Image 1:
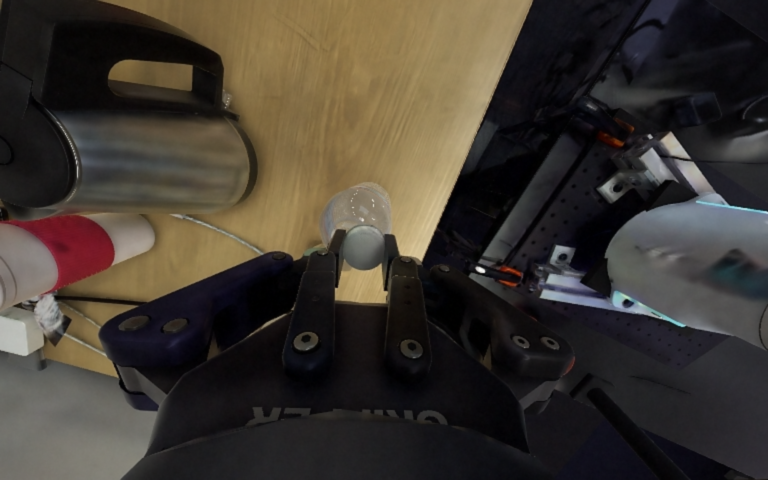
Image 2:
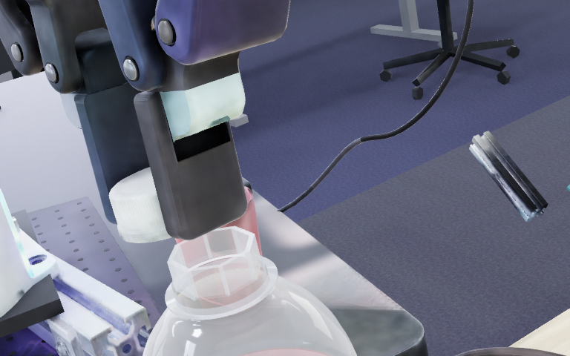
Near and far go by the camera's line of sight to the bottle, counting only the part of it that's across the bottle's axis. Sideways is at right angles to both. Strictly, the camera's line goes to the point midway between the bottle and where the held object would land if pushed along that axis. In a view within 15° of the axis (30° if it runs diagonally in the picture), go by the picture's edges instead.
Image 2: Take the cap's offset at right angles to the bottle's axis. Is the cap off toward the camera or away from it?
away
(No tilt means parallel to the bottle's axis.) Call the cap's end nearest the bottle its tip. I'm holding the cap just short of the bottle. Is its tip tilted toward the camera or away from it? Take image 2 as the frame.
Toward the camera.
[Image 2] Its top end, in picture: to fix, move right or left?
right
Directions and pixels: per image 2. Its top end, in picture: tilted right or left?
left
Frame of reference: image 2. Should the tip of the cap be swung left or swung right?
It should be swung left.
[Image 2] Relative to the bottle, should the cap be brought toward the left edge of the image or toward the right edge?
It should be brought toward the right edge.
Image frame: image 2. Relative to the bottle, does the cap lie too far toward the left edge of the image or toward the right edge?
It lies too far toward the left edge.
